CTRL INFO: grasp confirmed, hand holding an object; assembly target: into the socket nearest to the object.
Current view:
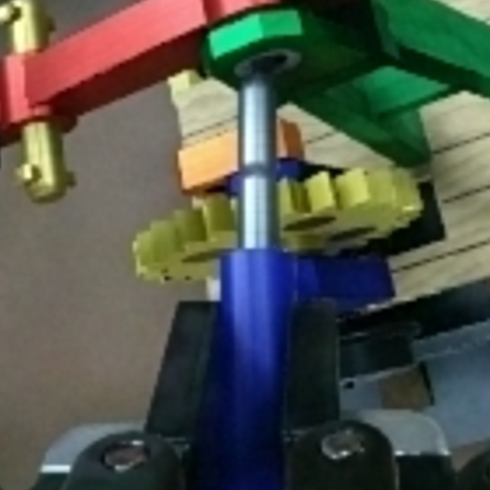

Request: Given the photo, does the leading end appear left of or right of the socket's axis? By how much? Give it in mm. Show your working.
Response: Leading end at [257, 76], socket at [267, 63]
Gap along the axis ≈ 1.5 mm
Pushed straight in, it lands at [255, 69]
Its miss has a component of 13.2 px left
Scale that way ≈ 5.66 px/mm
Offset = 13.2 / 5.66 = 2.3 mm
So: 2.3 mm left

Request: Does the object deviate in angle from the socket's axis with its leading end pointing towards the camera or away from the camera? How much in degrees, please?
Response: 5° away
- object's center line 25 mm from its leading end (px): [258, 217]
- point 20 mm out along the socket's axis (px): [291, 173]
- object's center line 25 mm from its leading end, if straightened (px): [286, 217]
